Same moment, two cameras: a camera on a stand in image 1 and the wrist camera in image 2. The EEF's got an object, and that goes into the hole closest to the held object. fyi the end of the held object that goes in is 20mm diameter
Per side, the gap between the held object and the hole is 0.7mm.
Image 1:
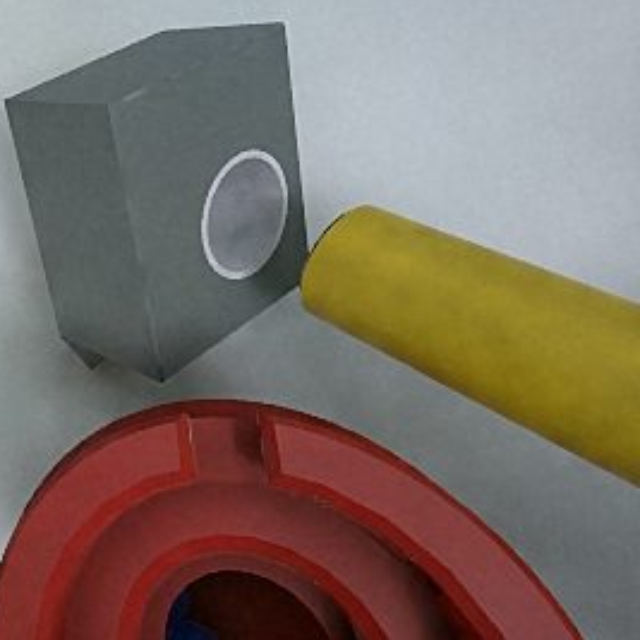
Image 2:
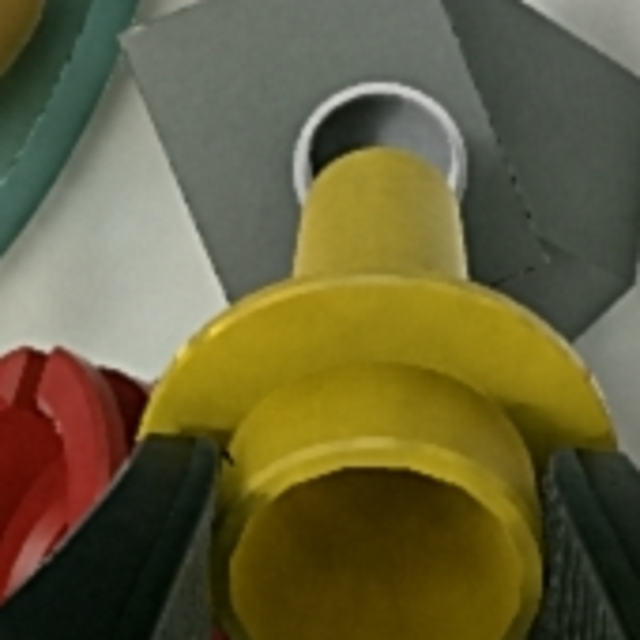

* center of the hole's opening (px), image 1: [246, 215]
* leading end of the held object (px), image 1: [339, 259]
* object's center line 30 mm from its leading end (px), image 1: [566, 361]
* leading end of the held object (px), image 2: [380, 219]
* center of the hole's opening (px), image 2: [380, 169]
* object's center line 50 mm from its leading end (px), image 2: [378, 413]
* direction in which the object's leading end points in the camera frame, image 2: [0.00, -0.19, 0.98]
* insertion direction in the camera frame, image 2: [-0.01, 0.03, 1.00]
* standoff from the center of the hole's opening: 17.0 mm
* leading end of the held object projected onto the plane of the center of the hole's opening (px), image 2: [381, 200]
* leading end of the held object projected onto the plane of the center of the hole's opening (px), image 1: [243, 238]
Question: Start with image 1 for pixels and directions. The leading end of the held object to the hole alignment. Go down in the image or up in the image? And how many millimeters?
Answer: up, 4.3 mm
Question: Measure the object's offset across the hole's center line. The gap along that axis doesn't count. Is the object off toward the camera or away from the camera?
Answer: away from the camera
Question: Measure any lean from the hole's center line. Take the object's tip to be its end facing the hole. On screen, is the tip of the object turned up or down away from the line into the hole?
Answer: up
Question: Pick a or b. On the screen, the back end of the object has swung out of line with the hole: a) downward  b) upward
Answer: a
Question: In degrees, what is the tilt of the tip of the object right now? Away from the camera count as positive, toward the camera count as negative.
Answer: -2°
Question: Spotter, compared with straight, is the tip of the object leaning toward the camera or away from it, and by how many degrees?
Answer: Toward the camera, 2°
